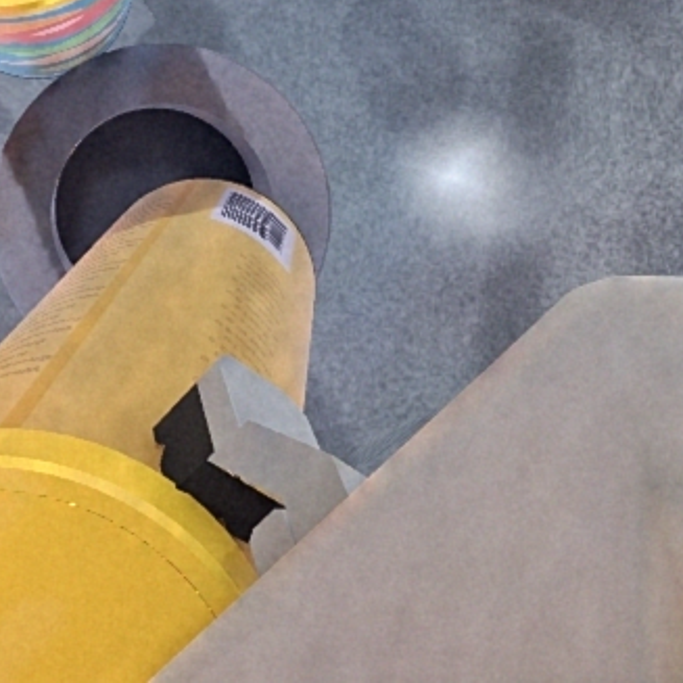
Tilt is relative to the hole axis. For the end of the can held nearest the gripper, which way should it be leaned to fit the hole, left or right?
right
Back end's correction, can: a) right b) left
a
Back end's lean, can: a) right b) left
b
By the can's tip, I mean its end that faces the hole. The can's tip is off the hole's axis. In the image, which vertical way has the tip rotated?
Up
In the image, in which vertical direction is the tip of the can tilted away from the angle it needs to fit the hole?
Up
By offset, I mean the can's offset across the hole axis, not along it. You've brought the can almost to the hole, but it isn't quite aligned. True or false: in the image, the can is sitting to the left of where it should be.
False
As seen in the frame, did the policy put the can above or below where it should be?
Below
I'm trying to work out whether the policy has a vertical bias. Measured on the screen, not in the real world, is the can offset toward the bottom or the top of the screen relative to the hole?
Bottom
